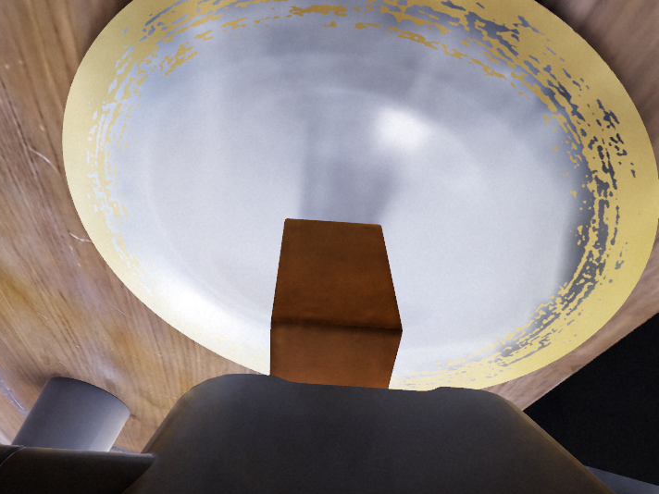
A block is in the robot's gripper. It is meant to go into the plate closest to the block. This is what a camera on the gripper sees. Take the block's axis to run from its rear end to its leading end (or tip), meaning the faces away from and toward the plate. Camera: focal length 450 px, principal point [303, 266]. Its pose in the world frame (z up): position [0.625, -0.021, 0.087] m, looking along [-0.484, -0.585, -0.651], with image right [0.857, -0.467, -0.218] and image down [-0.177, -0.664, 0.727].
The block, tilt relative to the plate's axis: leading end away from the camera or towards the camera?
away

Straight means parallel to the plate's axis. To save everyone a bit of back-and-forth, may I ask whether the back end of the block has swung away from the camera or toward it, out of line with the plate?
Toward

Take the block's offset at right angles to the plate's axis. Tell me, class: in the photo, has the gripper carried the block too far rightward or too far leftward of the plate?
It has carried it too far rightward.

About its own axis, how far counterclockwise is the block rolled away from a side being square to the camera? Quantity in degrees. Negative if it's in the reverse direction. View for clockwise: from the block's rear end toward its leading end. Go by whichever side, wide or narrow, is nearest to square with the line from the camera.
-4
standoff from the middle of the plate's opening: 38 mm

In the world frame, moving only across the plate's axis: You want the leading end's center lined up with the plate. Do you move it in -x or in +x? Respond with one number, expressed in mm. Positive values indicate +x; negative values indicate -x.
-7
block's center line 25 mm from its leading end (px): [321, 370]

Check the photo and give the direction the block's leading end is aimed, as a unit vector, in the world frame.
[-0.26, -0.10, -0.96]

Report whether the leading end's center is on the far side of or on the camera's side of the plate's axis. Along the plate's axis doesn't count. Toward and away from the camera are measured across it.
camera's side
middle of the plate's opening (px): [326, 264]

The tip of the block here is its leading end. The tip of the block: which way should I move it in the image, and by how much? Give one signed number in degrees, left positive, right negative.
-9°

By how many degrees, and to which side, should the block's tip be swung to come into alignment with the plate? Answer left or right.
9 degrees, right
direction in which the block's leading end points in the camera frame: [0.04, -0.59, 0.81]
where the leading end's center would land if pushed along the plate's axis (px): [337, 257]
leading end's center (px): [321, 323]

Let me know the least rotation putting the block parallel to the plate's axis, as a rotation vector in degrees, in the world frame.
[6, -15, 0]
